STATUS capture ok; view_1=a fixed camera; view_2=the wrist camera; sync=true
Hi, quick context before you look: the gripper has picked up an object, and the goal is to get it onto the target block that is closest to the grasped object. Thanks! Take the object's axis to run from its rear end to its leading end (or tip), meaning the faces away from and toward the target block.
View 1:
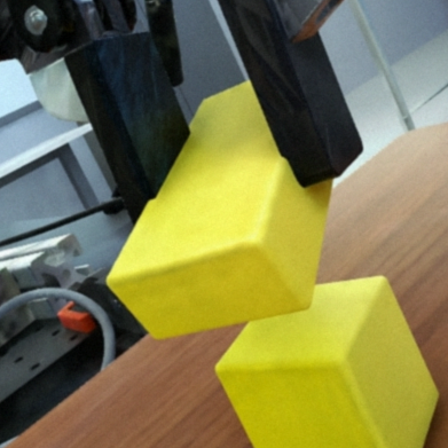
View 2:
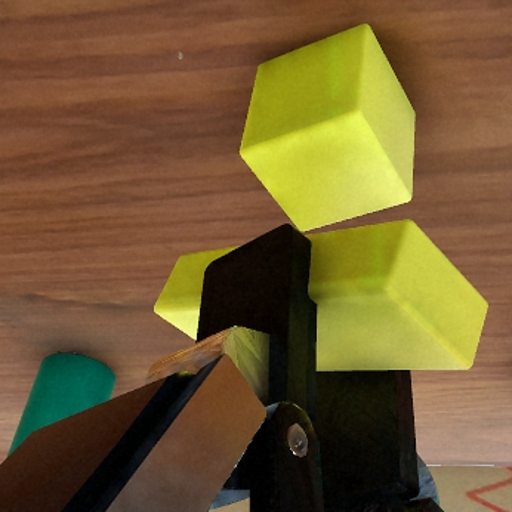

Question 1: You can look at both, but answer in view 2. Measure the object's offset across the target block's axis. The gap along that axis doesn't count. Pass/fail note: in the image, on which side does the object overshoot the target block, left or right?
Right

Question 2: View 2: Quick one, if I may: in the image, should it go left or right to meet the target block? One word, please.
left

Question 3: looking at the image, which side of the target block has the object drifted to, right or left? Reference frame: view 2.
right

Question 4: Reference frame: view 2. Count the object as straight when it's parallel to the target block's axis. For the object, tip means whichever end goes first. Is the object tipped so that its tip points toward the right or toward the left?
Its tip points toward the right.

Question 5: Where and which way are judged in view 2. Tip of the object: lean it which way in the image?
Left

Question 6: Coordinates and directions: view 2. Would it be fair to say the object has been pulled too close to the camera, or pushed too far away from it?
pushed

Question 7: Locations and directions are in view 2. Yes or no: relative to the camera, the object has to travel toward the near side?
Yes

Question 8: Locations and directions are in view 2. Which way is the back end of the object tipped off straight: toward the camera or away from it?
The back end is tipped away from the camera.

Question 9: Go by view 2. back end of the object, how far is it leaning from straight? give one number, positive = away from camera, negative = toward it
+10°

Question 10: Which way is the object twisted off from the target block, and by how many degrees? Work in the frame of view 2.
Counterclockwise, 9°

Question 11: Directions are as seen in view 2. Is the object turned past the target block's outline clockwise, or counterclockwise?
counterclockwise

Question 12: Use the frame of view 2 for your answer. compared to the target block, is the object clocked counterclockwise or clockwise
counterclockwise
